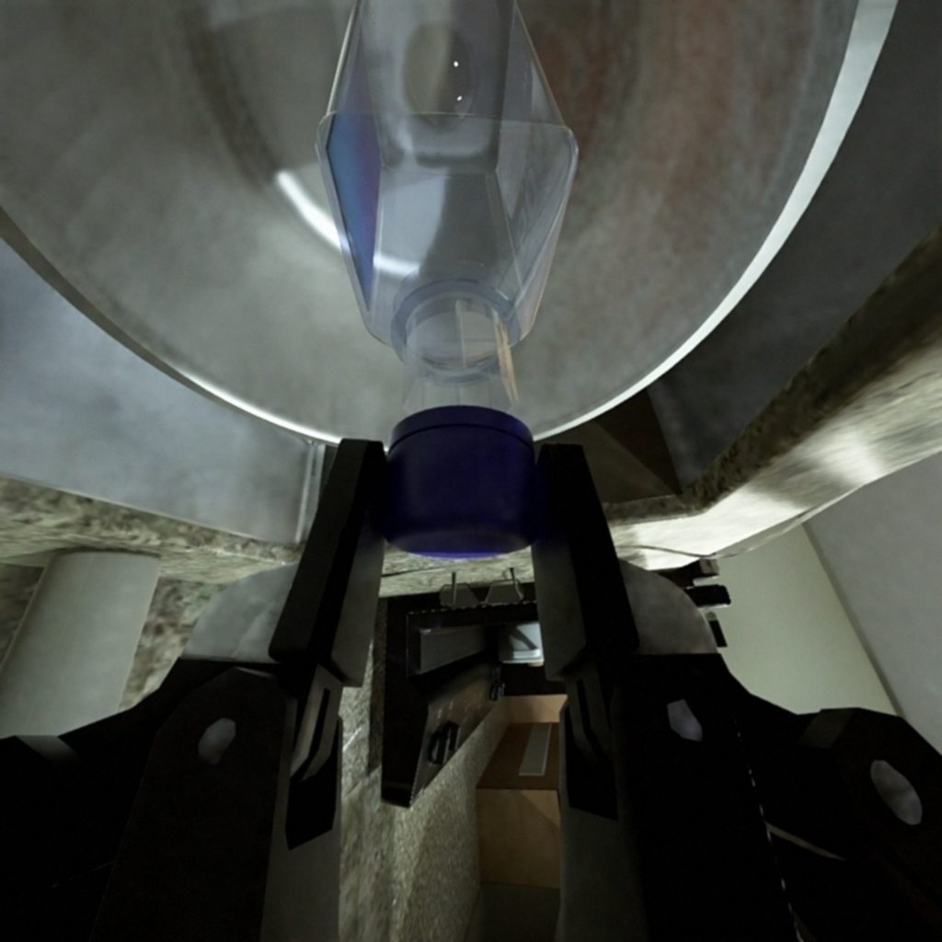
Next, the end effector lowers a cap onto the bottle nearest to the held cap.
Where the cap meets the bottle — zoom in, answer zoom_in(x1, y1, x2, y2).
zoom_in(340, 300, 610, 570)
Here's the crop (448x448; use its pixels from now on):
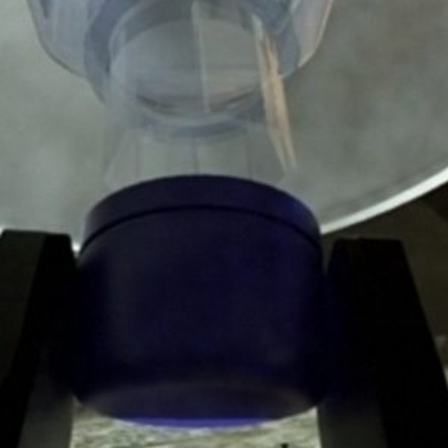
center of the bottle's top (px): (201, 177)
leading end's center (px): (201, 245)
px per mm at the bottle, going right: 7.4
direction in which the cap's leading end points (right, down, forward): [-0.01, -0.90, 0.43]
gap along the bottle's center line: 8.9 mm
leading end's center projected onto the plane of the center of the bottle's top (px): (197, 190)

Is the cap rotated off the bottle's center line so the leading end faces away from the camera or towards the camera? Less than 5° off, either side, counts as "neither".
neither

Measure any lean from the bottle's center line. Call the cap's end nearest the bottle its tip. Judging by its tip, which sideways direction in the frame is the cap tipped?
Right

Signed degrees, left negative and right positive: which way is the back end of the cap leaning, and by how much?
-3°

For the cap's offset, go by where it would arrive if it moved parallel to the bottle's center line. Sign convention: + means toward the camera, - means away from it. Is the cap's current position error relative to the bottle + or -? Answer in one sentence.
The error is -.

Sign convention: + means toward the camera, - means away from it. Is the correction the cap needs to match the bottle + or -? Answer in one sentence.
The correction is +.
